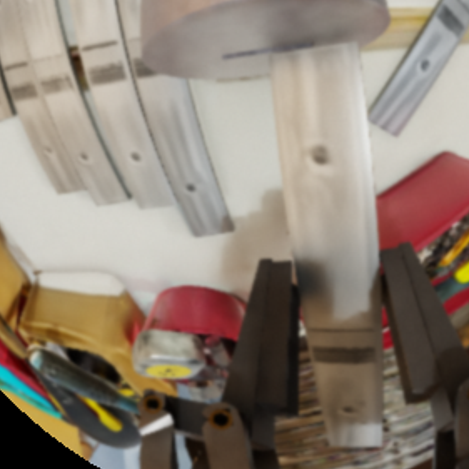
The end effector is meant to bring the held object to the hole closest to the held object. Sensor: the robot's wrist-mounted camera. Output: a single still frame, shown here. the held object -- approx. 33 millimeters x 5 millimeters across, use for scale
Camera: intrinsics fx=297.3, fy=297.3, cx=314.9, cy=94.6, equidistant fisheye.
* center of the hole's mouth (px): (268, 50)
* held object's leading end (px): (312, 49)
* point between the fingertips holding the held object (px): (337, 273)
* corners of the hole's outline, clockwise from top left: (220, 55), (315, 41), (312, 46), (222, 59)
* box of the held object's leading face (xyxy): [267, 41, 358, 57]
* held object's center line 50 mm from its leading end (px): (328, 187)
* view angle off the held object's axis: 77°
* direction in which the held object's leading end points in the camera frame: [-0.11, -0.99, 0.07]
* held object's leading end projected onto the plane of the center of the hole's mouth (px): (311, 41)
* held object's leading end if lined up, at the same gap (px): (269, 58)

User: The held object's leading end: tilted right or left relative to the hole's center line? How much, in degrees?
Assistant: right, 4°

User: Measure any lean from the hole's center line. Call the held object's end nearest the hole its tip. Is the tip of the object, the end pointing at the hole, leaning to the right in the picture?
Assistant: Yes

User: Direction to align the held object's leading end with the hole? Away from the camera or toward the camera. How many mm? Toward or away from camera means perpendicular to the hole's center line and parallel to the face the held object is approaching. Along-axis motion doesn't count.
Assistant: away, 1 mm

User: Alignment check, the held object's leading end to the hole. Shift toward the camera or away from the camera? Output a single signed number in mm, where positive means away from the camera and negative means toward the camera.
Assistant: 1

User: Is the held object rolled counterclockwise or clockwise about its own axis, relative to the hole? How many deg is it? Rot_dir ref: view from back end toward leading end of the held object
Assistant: counterclockwise, 22°

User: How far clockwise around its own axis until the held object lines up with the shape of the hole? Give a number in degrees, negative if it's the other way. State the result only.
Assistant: 22

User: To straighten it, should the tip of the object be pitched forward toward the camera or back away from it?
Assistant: The tip should be pitched back away from the camera.

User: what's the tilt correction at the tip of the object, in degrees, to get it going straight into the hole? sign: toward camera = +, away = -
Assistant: -2°

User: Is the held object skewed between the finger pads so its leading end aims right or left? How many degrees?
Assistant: right, 1°

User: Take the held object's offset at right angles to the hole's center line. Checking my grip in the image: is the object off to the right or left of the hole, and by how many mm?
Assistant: Right, 16 mm

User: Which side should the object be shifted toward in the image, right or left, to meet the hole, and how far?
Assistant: Left, 16 mm

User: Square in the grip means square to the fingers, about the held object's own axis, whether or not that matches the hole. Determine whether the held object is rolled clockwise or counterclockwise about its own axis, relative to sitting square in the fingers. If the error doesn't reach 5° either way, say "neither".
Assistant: counterclockwise
